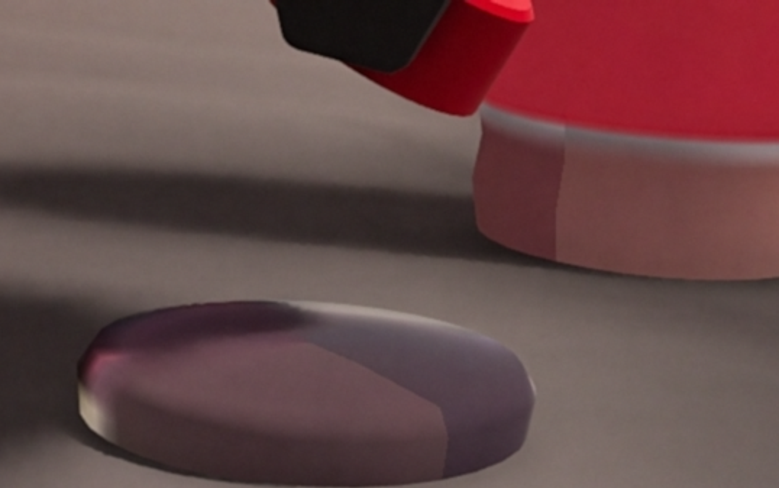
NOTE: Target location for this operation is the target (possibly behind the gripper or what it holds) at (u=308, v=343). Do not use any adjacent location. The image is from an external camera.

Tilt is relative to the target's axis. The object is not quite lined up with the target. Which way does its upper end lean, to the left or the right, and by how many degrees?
To the right, 26°
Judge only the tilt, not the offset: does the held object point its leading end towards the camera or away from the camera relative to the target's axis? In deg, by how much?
away, 8°
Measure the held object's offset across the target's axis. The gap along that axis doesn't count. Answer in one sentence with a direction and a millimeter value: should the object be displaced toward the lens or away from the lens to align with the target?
It should be displaced 14.8 mm toward the lens.
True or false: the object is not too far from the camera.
False
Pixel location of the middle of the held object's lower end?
[370, 45]
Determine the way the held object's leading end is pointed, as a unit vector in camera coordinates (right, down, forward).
[-0.50, 0.75, 0.43]
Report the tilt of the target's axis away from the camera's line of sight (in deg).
76°
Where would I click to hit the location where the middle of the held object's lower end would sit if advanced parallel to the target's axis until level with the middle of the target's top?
[352, 316]
